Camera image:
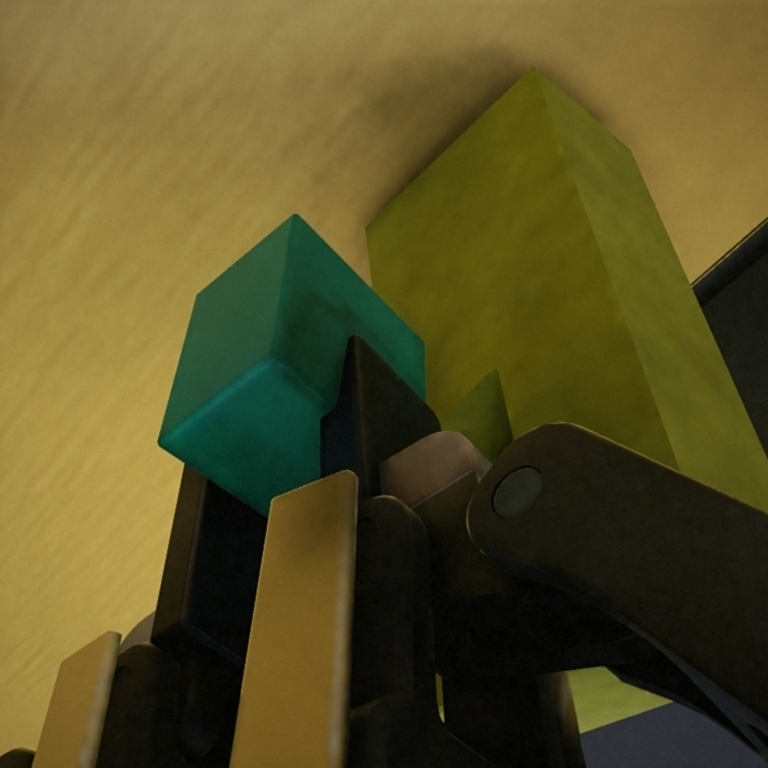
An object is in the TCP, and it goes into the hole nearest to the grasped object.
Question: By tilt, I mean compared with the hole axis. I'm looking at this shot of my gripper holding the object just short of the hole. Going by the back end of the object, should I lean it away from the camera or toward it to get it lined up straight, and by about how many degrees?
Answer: Away from the camera, 2°

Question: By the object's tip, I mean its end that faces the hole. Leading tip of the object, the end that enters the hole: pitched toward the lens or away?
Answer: Away

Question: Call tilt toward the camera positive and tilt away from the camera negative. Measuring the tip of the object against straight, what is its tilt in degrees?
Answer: -2°

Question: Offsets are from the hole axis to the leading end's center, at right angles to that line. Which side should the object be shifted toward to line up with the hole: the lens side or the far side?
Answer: the far side

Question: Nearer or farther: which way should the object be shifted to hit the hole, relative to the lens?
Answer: Farther

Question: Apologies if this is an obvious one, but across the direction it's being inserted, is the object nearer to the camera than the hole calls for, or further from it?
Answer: nearer

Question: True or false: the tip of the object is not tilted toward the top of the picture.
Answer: True

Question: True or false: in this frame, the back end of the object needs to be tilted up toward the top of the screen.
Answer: False

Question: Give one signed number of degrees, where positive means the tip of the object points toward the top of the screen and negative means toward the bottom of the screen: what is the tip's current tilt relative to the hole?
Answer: -14
